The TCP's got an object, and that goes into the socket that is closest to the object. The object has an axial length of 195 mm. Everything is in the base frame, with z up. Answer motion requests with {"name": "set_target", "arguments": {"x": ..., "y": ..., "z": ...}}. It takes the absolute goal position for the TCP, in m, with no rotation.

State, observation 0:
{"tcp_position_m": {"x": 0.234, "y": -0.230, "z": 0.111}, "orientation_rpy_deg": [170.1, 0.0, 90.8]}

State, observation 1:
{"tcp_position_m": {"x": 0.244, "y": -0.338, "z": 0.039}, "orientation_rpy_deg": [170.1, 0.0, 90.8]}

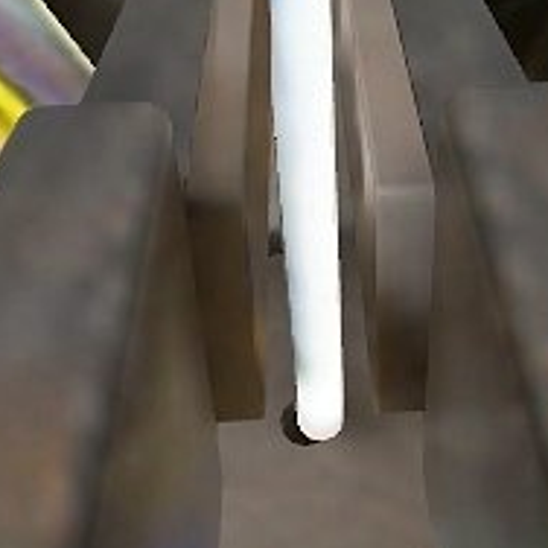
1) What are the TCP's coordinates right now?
{"x": 0.244, "y": -0.338, "z": 0.039}

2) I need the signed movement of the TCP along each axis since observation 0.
{"x": 0.010, "y": -0.108, "z": -0.072}

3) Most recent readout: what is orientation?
[170.1, 0.0, 90.8]

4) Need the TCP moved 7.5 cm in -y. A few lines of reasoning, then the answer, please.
Now at {"x": 0.244, "y": -0.338, "z": 0.039}
Move by {"x": 0.000, "y": -0.075, "z": 0.000}
x: 0.244 + 0.000 = 0.244
y: -0.338 - 0.075 = -0.413
z: 0.039 + 0.000 = 0.039
So: {"name": "set_target", "arguments": {"x": 0.244, "y": -0.413, "z": 0.039}}
